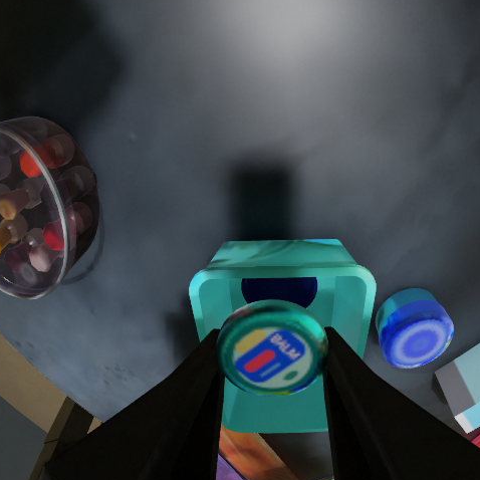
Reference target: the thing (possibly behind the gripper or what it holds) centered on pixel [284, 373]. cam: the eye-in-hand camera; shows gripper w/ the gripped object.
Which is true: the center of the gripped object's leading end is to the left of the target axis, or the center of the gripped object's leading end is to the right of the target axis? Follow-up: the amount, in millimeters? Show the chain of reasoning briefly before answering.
Leading end at [272, 347], target at [284, 373]
Gap along the axis ≈ 17.4 mm
Pushed straight in, it lands at [272, 314]
Its miss has a component of 10.4 px to the left
Scale that way ≈ 2.48 px/mm
Offset = 10.4 / 2.48 = 4.2 mm
Answer: 4.2 mm left

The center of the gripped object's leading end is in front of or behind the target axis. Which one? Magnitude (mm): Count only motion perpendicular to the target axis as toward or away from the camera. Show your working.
Leading end at [272, 347], target at [284, 373]
Gap along the axis ≈ 17.4 mm
Pushed straight in, it lands at [272, 314]
Its miss has a component of 58.6 px toward the viewer
Scale that way ≈ 1.72 px/mm
Offset = 58.6 / 1.72 = 34.1 mm
Answer: 34.1 mm in front

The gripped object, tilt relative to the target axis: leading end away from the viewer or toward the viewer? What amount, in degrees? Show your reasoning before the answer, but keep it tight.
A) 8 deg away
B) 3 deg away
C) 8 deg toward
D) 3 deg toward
If it were straight, the gripped object would be seen about 45° from end-on
It's seen about 37° from end-on
Its tail end leans 45 - 37 = 8° toward the viewer, so its leading end points away from the viewer
Answer: A

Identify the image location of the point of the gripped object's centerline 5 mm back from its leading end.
[272, 356]

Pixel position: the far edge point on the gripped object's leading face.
[273, 386]

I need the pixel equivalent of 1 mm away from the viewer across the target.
1.4

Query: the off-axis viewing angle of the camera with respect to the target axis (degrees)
50

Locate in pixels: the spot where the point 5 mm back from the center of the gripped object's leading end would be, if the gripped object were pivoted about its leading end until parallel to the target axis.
[272, 358]
